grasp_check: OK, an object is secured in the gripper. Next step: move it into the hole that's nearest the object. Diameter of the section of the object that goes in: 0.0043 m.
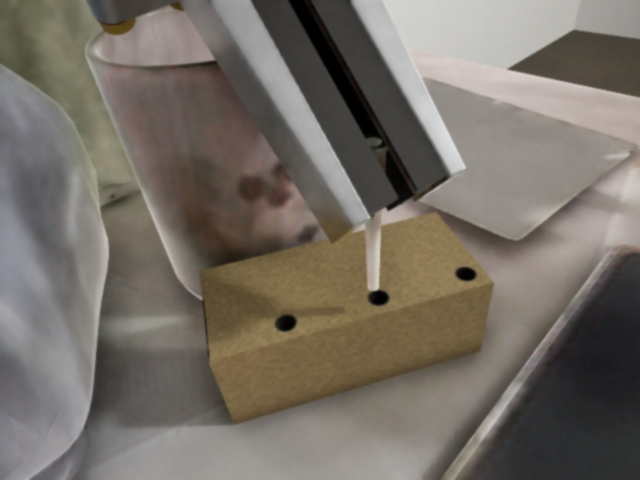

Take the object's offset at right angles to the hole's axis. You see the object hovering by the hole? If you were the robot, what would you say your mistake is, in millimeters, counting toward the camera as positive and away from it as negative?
+4.4 mm
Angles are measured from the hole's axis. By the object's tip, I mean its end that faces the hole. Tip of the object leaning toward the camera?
No
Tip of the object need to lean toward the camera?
Yes
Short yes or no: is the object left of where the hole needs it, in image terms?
Yes
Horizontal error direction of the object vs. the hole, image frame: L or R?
L
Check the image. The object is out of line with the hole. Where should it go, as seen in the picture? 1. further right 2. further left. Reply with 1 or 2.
1
